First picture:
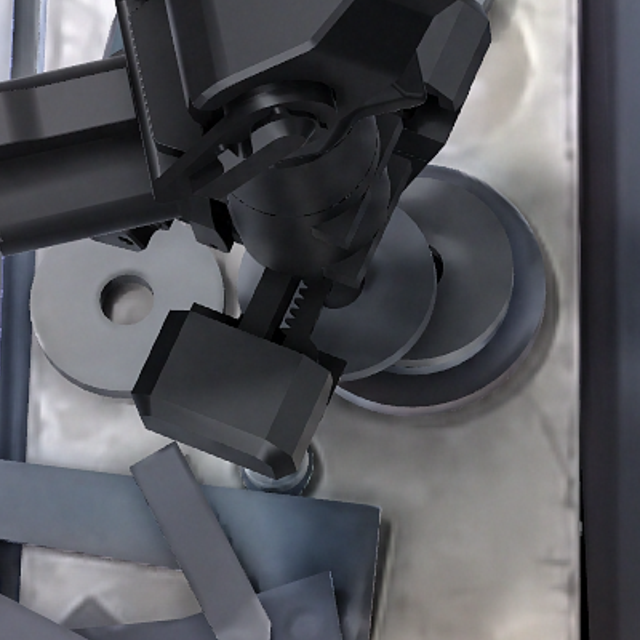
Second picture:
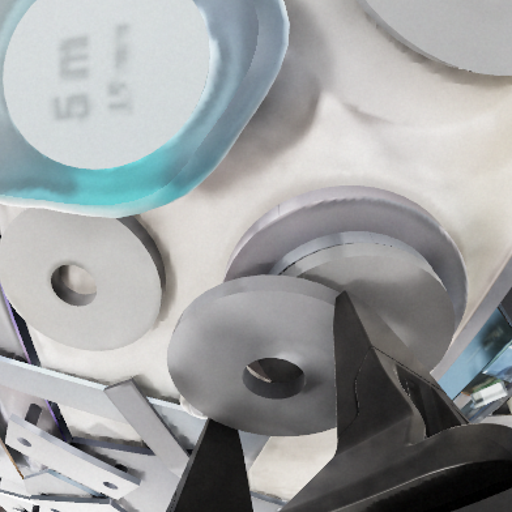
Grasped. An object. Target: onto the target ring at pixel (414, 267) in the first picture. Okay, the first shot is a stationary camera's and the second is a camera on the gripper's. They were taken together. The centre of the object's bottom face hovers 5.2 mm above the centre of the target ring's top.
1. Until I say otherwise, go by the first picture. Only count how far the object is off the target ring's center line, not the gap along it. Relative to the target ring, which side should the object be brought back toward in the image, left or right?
Right
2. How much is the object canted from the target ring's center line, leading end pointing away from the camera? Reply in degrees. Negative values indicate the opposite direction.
0
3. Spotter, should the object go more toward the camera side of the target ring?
No
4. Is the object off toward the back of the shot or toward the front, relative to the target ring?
Toward the front
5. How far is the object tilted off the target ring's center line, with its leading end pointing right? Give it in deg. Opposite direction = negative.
5
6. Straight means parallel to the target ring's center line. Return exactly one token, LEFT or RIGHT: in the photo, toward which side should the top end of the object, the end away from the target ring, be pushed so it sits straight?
RIGHT
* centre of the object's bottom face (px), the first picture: [338, 288]
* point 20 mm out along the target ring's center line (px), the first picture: [411, 247]
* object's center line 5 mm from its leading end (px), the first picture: [336, 283]
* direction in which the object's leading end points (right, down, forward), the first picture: [0.11, 0.35, 0.93]
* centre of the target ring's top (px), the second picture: [357, 344]
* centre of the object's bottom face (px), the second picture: [275, 363]
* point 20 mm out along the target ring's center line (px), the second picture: [367, 388]
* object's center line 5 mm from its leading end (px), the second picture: [274, 374]
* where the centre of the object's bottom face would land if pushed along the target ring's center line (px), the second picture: [275, 352]
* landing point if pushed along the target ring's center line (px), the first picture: [339, 293]
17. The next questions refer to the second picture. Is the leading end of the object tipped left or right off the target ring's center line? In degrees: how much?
right, 5°
